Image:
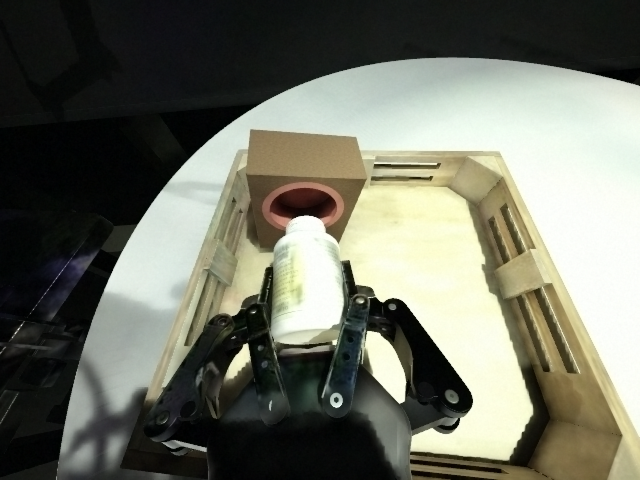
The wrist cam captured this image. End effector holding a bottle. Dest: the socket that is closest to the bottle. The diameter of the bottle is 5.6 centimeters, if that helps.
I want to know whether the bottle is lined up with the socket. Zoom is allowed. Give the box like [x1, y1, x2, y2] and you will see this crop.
[190, 120, 440, 370]
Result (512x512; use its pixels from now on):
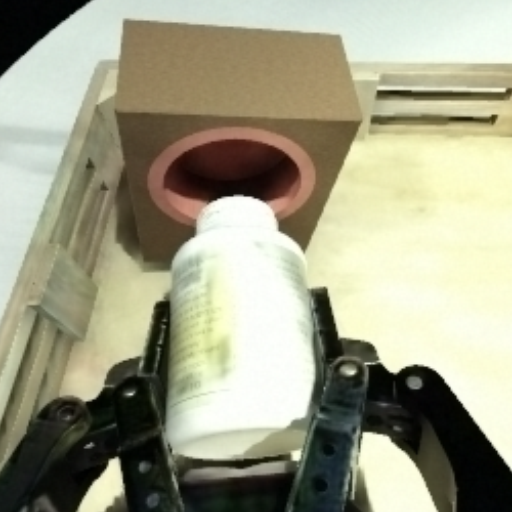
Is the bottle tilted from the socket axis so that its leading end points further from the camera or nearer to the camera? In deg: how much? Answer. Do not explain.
5° further
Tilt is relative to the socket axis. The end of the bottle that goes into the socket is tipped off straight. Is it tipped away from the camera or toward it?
away
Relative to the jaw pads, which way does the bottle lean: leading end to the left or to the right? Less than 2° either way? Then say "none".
none
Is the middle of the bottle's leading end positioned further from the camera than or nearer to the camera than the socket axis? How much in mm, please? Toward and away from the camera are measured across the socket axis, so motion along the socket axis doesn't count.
22 mm further
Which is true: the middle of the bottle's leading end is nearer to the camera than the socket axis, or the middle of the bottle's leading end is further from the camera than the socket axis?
Further
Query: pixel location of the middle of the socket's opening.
(233, 187)
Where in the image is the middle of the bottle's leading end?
(236, 220)
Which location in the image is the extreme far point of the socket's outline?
(235, 224)
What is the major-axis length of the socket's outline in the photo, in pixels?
139
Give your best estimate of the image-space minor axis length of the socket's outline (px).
85
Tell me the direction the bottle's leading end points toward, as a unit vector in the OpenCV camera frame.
[-0.08, -0.82, 0.57]
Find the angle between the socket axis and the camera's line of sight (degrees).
53
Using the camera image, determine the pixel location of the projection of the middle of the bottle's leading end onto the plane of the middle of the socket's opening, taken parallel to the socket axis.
(236, 216)
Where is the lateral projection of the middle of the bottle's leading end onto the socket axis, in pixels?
(233, 192)
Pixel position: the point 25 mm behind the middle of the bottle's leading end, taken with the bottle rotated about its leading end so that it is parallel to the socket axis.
(240, 270)
